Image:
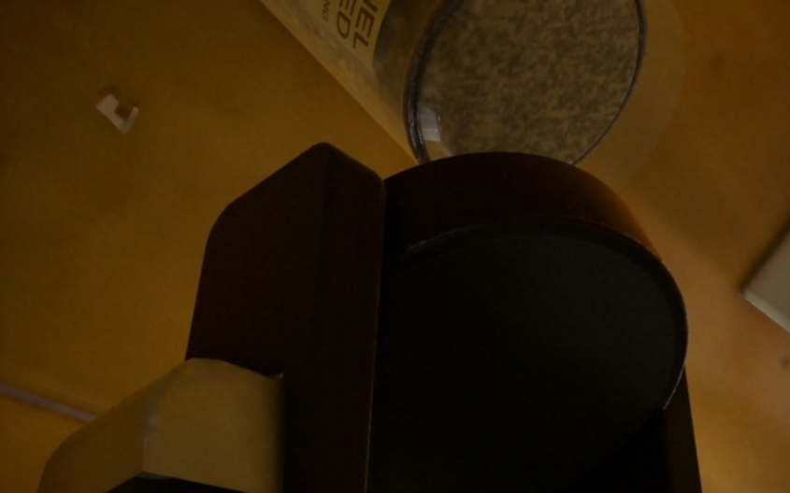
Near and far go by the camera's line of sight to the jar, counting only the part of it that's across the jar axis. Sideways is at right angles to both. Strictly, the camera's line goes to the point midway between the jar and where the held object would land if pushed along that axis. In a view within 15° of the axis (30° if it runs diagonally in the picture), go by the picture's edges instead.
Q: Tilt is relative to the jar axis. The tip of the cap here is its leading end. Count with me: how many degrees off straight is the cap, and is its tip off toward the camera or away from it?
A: 12 degrees, away from the camera.

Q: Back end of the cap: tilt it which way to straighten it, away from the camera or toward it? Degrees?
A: Away from the camera, 12°

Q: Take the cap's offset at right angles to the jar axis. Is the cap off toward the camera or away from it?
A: toward

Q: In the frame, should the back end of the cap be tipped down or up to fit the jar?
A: up

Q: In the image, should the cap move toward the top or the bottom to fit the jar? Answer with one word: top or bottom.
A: top

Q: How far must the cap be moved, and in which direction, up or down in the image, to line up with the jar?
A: 28.7 mm up
